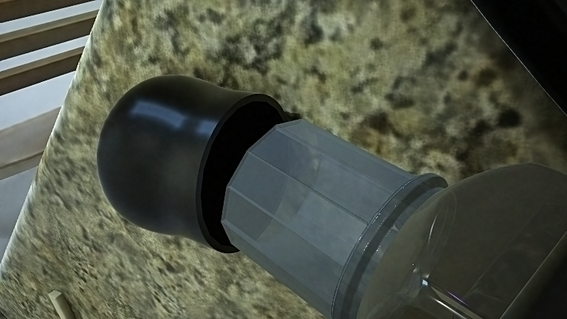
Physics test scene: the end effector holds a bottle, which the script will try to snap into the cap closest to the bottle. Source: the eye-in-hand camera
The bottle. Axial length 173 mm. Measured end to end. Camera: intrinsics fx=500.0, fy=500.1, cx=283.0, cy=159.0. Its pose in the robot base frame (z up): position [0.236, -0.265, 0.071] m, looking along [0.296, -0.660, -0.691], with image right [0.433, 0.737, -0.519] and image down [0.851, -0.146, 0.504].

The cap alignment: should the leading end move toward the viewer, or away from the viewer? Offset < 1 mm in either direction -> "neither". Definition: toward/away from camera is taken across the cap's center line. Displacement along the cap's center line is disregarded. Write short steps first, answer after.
Leading end at [276, 185], cap at [249, 174]
Gap along the axis ≈ 7.4 mm
Pushed straight in, it lands at [254, 179]
Its miss has a component of 6.1 px away from the viewer
Scale that way ≈ 1.84 px/mm
Offset = 6.1 / 1.84 = 3.3 mm
Answer: toward

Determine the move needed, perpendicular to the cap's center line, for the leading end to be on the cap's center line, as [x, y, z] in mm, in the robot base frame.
[-2.7, 1.2, 1.8]

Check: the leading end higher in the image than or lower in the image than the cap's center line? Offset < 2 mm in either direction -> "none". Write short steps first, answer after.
Leading end at [276, 185], cap at [249, 174]
Gap along the axis ≈ 7.4 mm
Pushed straight in, it lands at [254, 179]
Its miss has a component of 3.7 px toward the bottom of the picture
Scale that way ≈ 3.47 px/mm
Offset = 3.7 / 3.47 = 1.1 mm
Answer: none

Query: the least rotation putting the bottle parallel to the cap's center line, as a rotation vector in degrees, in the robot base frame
[-12, 5, 8]

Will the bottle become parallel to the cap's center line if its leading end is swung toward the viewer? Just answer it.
yes

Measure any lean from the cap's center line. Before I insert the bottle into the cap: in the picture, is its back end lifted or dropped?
Dropped

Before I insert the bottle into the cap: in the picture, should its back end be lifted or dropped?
Lifted
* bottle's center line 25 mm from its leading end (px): [345, 229]
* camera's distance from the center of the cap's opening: 14.3 cm
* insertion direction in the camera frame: [-0.85, -0.21, 0.49]
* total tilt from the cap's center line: 15°
